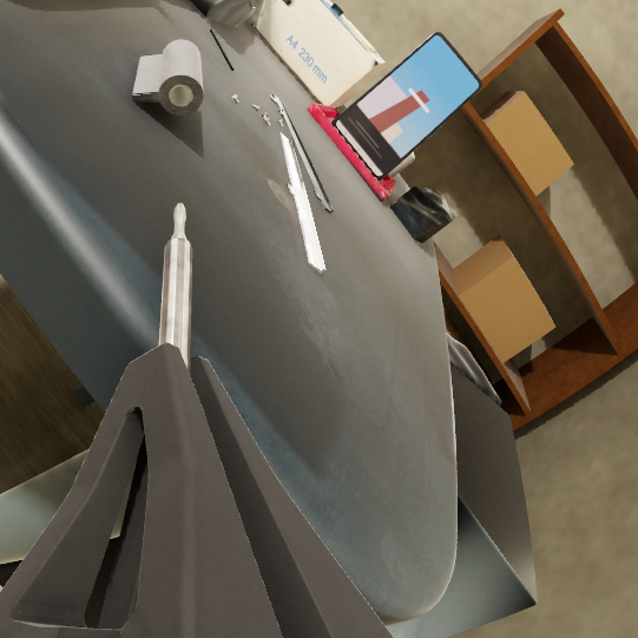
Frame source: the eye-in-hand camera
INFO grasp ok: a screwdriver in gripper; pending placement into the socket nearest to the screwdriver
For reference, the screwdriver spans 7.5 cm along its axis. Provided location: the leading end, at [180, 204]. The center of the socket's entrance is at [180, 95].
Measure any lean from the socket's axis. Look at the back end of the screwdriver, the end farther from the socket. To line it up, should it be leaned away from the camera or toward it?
Toward it

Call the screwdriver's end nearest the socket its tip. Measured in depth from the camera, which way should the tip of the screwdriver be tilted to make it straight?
Away from the camera

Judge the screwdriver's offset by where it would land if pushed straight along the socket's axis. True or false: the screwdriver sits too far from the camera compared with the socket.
False

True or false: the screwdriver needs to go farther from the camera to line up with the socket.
True

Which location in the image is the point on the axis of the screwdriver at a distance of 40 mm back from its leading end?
[175, 334]

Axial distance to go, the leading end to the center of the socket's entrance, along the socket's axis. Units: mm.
87.2 mm

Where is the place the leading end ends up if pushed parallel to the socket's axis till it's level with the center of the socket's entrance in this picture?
[181, 81]
